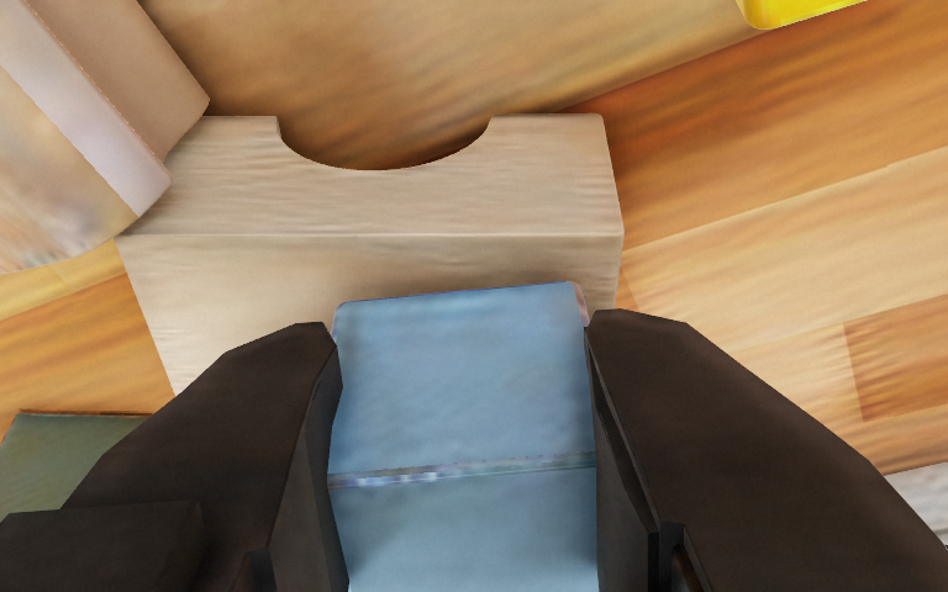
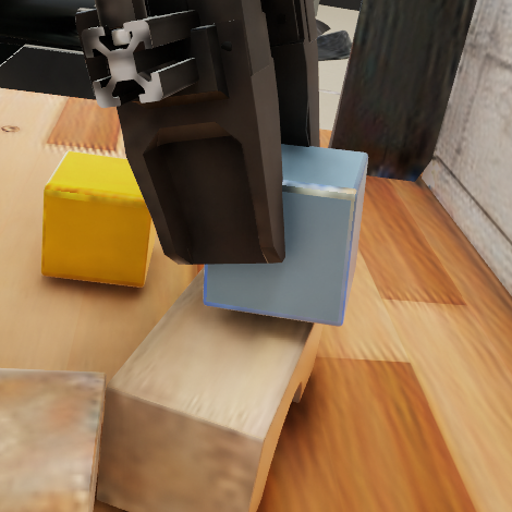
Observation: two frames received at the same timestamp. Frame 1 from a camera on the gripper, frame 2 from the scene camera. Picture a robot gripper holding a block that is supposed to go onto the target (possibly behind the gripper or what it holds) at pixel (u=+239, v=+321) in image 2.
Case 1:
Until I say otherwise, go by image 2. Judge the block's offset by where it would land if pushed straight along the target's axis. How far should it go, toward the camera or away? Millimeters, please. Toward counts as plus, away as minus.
+10 mm
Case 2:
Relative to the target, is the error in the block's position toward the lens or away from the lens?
Away from the lens
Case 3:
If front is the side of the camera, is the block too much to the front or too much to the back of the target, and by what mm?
Too much to the back, 10 mm.
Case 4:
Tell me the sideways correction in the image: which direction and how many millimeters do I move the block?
Left, 8 mm
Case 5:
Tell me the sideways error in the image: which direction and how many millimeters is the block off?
Right, 8 mm
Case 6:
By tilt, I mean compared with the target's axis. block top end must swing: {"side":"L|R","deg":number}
{"side":"R","deg":6.4}
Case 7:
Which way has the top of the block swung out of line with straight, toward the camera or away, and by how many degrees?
Away from the camera, 4.2°
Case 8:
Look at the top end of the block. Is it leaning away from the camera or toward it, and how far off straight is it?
Away from the camera, 4.2 degrees
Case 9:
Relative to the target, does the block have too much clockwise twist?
No.
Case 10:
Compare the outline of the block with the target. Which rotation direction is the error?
Counterclockwise
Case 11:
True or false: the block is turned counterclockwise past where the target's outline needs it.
True
